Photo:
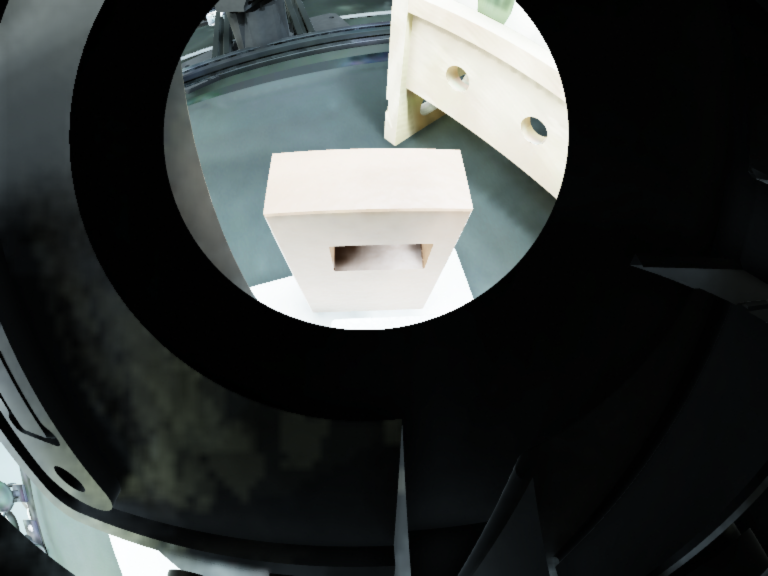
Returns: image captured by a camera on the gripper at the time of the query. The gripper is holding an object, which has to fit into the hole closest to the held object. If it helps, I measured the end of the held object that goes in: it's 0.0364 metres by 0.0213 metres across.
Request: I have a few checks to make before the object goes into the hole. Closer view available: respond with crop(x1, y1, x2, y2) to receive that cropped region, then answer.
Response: crop(280, 190, 480, 390)
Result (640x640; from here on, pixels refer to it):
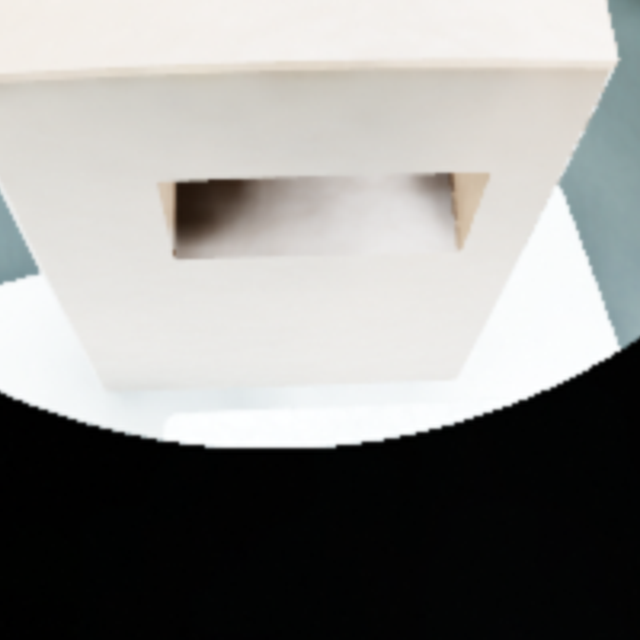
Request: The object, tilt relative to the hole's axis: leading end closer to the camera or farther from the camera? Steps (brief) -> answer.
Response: If it were straight, the object would be seen about 76° from end-on
It's seen about 69° from end-on
Its back end leans 76 - 69 = 7° closer to the camera, so its leading end points farther from the camera
Answer: farther
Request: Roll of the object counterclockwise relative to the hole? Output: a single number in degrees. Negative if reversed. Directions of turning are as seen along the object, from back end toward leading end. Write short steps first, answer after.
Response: Across its leading end, its midline runs from (175, 449) to (498, 433)
Matched to the hole, that would run from (174, 448) to (498, 434)
So it's rolled about 1° counterclockwise
Answer: 1
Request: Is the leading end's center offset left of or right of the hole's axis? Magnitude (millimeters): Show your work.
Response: Leading end at (337, 442), hole at (321, 218)
Gap along the axis ≈ 28.8 mm
Pushed straight in, it lands at (324, 206)
Its miss has a component of 3.7 px right
Scale that way ≈ 8.29 px/mm
Offset = 3.7 / 8.29 = 0.4 mm
Answer: right, 0.4 mm
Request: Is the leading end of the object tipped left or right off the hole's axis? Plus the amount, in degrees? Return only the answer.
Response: left, 1°
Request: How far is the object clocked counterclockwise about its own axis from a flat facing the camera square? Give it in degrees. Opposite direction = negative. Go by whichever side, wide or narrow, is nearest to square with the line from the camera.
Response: -2
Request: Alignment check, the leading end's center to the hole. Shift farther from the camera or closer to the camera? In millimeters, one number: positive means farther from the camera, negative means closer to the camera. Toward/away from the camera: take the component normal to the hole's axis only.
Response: 3.4
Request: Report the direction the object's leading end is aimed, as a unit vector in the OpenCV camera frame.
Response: [-0.06, -0.88, 0.47]
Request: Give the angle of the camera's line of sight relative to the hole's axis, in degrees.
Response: 65°
